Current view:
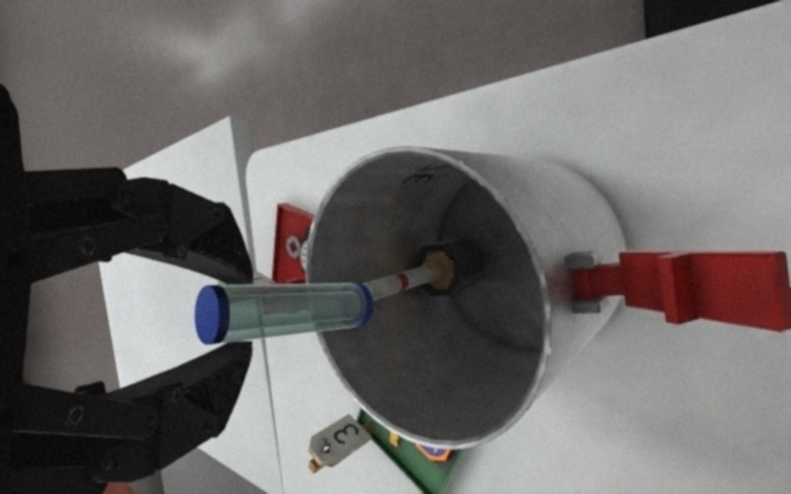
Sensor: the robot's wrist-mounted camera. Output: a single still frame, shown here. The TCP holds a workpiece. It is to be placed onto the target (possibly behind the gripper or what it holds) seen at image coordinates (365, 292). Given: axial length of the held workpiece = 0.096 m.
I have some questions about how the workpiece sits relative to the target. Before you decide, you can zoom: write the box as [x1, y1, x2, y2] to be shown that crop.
[280, 240, 390, 350]
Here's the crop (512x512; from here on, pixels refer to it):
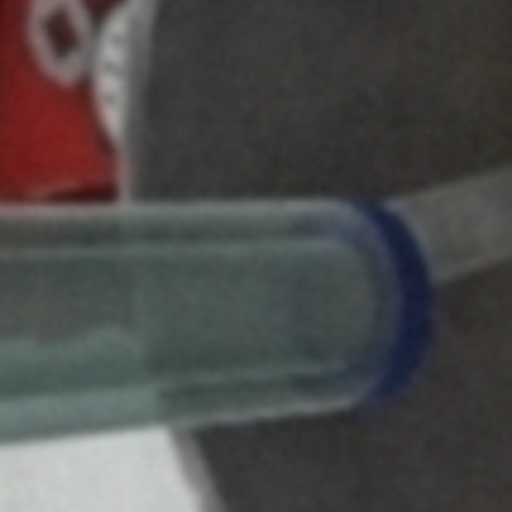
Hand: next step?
Swing the workpiece's back end 11 degrees toward the bottom of the picture, pivoting on its leading end. Move the workpiece 0.59 cm toward the top of the picture and 0.26 cm toward the viewer. Then slide it straight on.
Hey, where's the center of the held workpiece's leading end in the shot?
(364, 301)
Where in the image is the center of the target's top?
(397, 246)
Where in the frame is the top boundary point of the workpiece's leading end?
(348, 203)
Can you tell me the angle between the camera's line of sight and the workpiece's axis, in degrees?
48 degrees
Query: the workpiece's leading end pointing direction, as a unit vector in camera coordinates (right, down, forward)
[0.68, 0.06, 0.73]
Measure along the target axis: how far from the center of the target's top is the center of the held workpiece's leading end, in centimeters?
0.68 cm
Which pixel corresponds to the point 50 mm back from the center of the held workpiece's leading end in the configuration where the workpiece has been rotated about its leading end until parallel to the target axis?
(64, 403)
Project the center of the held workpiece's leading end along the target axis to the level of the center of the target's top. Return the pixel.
(398, 290)
